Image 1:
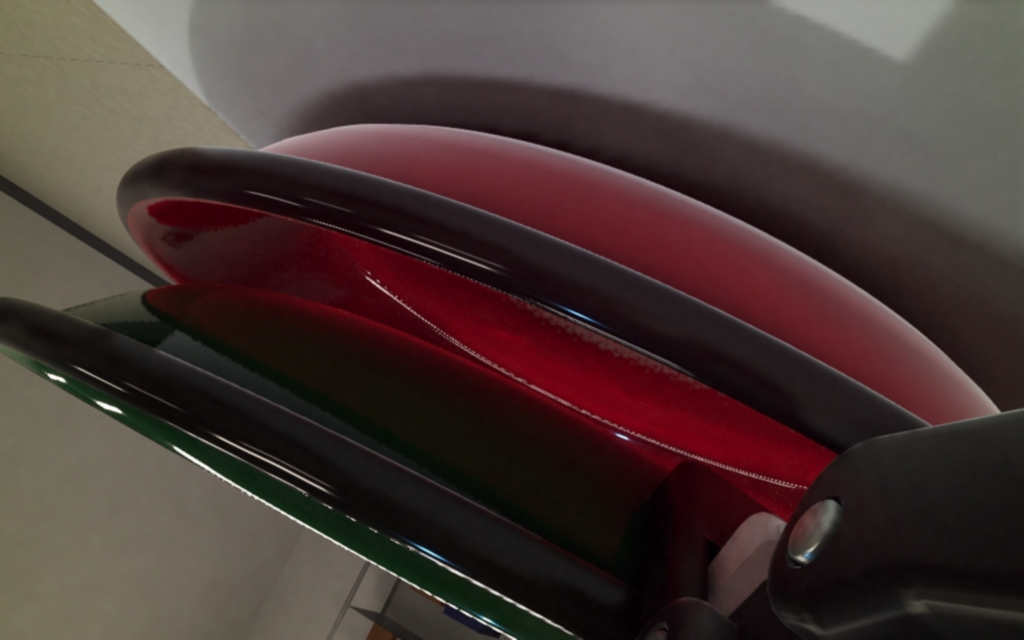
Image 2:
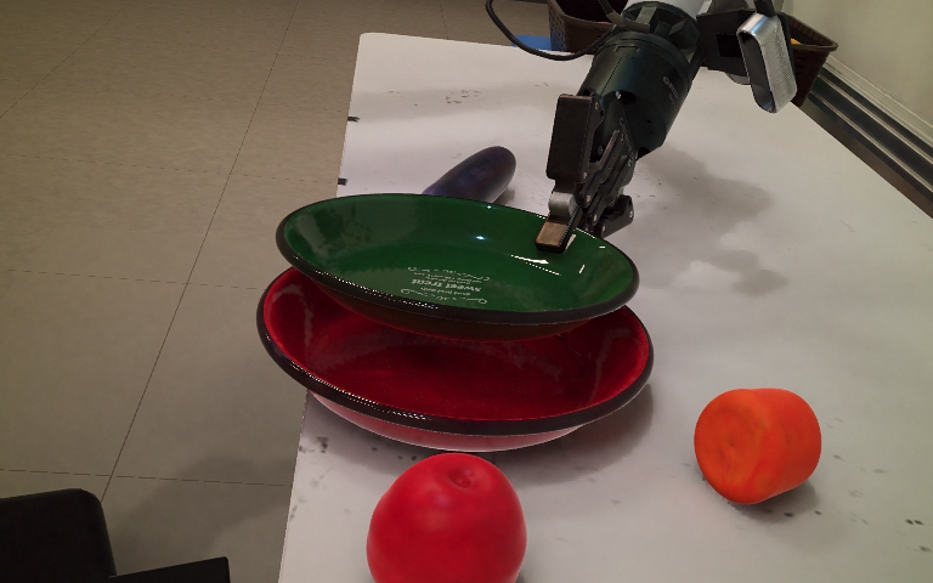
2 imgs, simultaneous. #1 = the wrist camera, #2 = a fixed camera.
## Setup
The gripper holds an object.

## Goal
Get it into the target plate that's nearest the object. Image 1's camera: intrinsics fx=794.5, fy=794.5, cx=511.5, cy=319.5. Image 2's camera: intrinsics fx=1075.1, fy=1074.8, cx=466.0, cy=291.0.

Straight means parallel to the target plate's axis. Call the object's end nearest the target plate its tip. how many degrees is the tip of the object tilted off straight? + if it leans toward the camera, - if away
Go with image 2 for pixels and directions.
+5°
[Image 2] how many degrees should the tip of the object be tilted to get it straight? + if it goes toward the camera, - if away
-5°
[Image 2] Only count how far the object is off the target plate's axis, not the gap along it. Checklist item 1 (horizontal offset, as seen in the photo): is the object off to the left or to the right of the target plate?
Left
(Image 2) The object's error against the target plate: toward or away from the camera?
Away
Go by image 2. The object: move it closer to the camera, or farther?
Closer
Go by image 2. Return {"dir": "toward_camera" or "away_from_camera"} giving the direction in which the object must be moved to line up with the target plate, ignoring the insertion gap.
{"dir": "toward_camera"}
